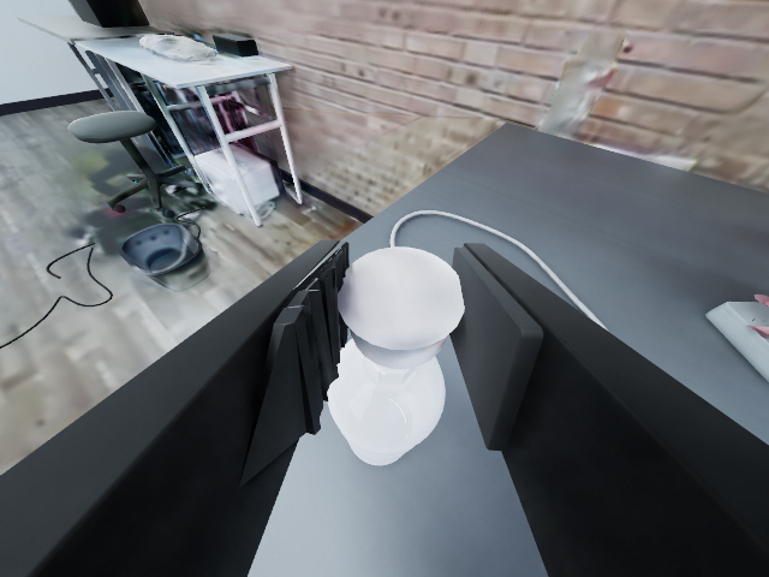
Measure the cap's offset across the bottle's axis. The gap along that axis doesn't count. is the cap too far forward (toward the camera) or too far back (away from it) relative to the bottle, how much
too far forward, 5.4 mm
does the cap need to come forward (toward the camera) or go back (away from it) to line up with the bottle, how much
back, 5.4 mm
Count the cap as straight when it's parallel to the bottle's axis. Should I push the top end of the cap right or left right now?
Right
